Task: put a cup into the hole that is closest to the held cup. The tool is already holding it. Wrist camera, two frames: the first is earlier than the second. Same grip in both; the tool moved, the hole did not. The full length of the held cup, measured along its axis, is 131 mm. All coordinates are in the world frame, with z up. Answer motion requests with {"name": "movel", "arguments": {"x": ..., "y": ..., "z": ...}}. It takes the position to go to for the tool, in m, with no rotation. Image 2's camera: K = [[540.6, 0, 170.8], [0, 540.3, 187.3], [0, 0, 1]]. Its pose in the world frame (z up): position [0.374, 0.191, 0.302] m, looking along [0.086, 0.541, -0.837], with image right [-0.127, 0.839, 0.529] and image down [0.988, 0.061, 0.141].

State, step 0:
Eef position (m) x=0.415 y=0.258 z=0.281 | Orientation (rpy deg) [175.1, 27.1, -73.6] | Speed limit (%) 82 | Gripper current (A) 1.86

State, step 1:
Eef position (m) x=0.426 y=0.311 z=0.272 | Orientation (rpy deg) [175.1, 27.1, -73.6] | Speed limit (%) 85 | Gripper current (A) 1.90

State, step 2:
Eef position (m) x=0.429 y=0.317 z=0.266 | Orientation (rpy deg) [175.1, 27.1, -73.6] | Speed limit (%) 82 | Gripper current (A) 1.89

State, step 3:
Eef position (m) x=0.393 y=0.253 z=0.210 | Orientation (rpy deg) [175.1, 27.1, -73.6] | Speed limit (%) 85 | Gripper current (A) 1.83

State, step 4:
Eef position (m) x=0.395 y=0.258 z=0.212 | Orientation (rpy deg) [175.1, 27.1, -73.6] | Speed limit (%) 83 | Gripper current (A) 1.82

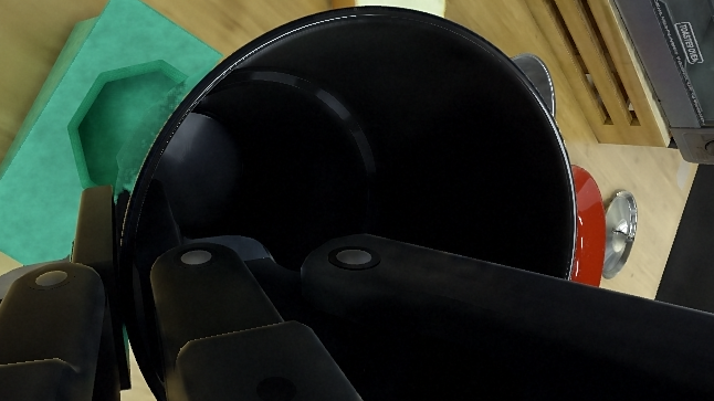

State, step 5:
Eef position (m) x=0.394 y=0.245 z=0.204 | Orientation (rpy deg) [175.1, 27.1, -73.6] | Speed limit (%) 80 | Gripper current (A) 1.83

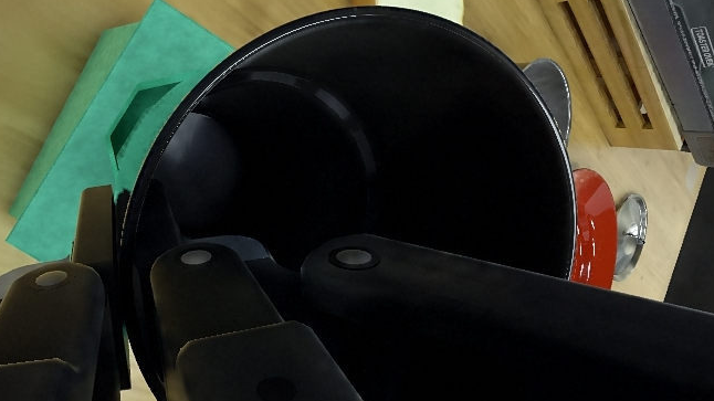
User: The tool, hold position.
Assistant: {"name": "movel", "arguments": {"x": 0.394, "y": 0.245, "z": 0.204}}

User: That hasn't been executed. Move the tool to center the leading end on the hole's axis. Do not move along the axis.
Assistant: {"name": "movel", "arguments": {"x": 0.388, "y": 0.245, "z": 0.204}}

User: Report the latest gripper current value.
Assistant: 1.83 A
